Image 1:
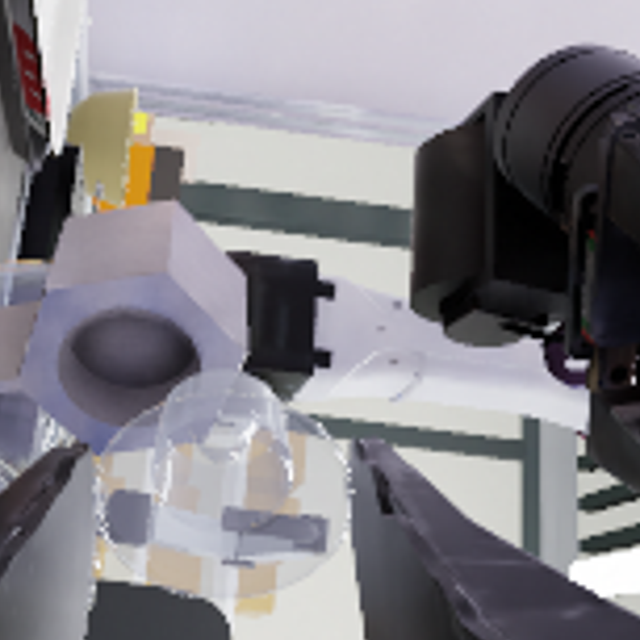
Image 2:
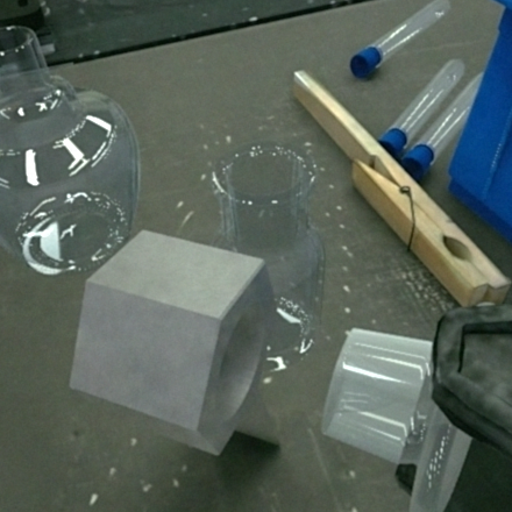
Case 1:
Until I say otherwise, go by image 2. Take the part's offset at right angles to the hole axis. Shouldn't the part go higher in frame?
No
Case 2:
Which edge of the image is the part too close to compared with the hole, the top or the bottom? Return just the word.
top
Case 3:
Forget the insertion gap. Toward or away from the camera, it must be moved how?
Away from the camera
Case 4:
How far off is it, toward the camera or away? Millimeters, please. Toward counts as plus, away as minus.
+18.7 mm
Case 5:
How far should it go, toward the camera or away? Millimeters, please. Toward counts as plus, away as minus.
-18.7 mm
